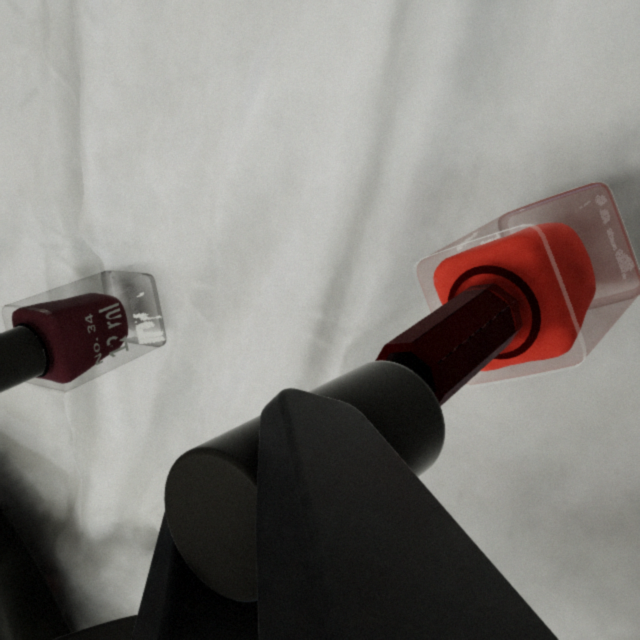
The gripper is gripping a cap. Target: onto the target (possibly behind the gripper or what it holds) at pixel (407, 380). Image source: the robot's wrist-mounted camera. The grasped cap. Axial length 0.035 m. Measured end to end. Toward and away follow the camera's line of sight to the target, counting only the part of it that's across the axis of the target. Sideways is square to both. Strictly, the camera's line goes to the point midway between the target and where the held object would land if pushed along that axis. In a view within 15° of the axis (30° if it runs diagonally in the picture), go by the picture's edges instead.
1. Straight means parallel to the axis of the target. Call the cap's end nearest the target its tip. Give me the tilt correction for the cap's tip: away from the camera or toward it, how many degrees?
Toward the camera, 4.4°
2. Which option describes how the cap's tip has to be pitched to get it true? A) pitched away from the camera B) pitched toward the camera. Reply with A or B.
B
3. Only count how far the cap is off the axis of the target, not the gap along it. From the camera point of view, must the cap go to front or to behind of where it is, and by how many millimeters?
To behind, 3.0 mm
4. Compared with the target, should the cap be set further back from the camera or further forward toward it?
Further back
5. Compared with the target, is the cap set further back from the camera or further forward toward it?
Further forward
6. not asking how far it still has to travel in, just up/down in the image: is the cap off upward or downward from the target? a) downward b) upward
a
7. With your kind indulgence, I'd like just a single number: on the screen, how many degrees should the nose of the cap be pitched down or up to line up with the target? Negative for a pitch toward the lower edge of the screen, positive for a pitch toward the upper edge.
+4.7°
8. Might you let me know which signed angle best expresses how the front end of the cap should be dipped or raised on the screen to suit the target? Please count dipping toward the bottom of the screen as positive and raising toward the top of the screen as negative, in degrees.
-4.7°
